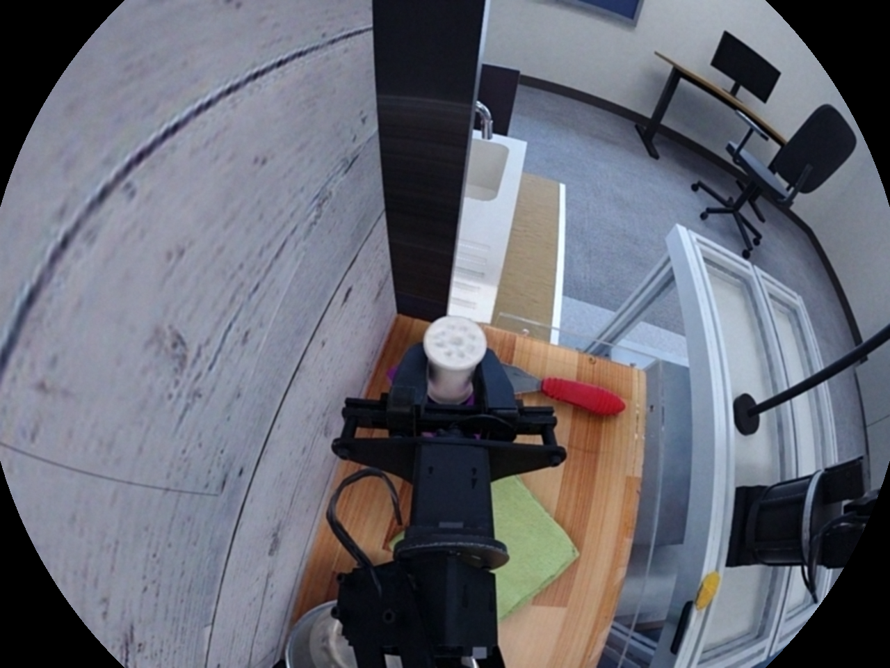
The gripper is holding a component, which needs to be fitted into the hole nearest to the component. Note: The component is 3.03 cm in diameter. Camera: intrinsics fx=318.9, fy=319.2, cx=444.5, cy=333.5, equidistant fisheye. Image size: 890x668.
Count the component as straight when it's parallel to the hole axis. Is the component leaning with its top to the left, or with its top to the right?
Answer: Top to the left

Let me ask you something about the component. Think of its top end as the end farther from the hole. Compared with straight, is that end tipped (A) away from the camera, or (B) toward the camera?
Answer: A

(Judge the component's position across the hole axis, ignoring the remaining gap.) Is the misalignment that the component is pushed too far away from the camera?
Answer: No

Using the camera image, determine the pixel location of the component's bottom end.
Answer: (449, 383)

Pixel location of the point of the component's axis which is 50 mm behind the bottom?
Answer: (455, 341)

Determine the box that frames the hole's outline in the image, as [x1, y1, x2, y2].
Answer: [423, 364, 472, 411]

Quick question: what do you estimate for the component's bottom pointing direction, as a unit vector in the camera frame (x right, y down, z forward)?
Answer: [-0.05, 0.53, 0.85]

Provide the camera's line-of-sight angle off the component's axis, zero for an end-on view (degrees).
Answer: 24°

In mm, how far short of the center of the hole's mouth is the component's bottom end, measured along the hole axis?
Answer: 15.5 mm

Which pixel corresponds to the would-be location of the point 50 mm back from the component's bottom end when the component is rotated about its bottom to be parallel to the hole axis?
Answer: (456, 347)

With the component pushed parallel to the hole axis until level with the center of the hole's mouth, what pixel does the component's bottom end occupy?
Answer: (447, 390)
